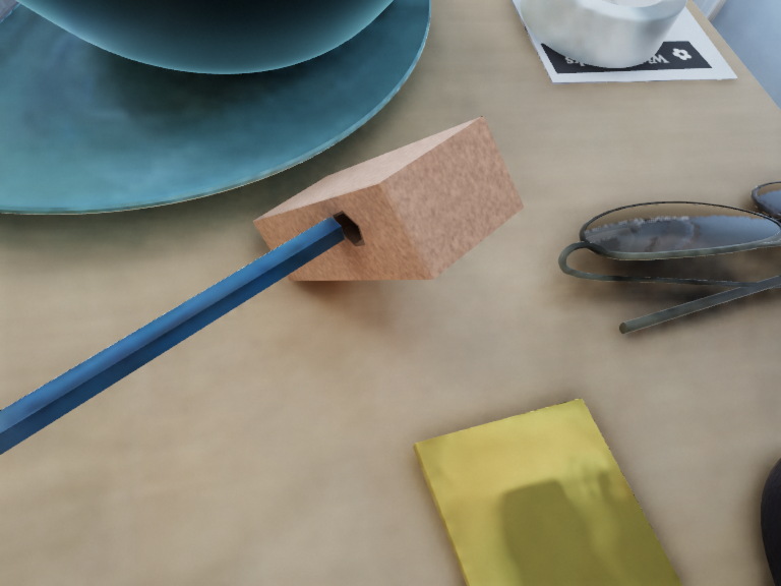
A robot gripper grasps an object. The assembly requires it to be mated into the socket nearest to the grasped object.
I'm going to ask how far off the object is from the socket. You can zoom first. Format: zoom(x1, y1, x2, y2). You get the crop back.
zoom(220, 120, 390, 290)
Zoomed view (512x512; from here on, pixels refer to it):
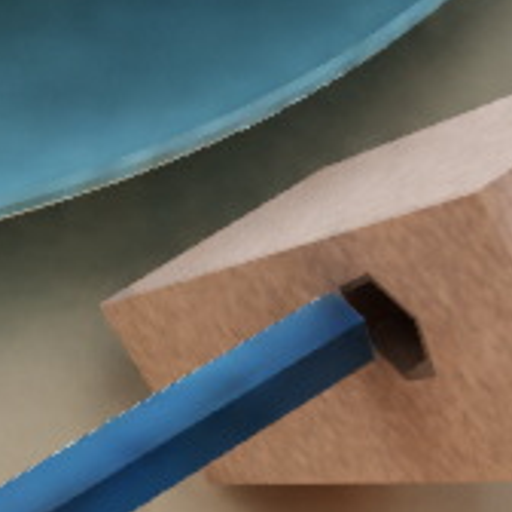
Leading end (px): [347, 325]
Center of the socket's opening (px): [388, 328]
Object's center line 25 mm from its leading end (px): [87, 483]
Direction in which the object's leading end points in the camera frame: [0.71, -0.51, 0.49]
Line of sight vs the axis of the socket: 64°

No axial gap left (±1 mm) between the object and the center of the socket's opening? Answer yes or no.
Yes
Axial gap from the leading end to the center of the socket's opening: 0.4 mm
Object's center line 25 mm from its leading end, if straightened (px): [89, 496]
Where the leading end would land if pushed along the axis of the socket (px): [351, 322]

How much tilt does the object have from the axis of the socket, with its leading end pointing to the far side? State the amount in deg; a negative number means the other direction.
4

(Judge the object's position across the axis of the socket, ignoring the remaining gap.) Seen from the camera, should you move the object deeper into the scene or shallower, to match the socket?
Shallower

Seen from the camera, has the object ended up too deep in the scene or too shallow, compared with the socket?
Too deep

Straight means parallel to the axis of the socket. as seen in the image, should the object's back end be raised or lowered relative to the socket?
it should be lowered.

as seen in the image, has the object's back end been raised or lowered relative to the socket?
it's been raised.

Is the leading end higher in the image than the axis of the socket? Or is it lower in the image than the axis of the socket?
Higher

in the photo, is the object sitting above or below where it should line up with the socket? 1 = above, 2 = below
1
